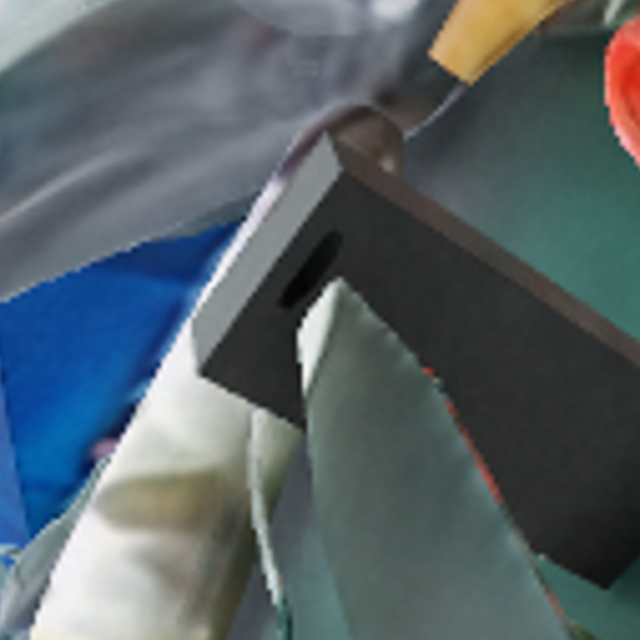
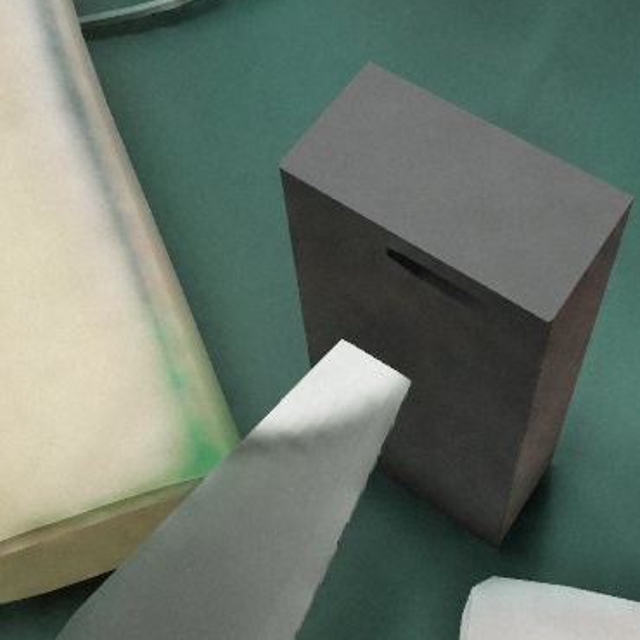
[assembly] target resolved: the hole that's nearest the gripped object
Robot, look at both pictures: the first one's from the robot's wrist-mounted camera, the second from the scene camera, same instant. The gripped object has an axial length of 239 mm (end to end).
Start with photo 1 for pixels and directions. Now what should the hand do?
Swing the gripped object's back end 5 deg left, pivoting on its leading end. Then slide it straight in.
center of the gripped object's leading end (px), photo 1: [321, 307]
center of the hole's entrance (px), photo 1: [312, 270]
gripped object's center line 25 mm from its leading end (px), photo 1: [371, 407]
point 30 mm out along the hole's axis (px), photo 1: [343, 385]
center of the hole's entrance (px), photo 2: [435, 281]
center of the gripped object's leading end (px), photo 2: [376, 360]
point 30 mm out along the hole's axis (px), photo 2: [255, 523]
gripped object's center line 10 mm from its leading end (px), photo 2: [322, 447]
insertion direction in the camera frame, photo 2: [0.58, -0.68, 0.45]
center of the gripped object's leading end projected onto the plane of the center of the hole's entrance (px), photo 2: [435, 281]
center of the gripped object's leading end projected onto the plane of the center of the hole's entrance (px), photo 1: [312, 271]
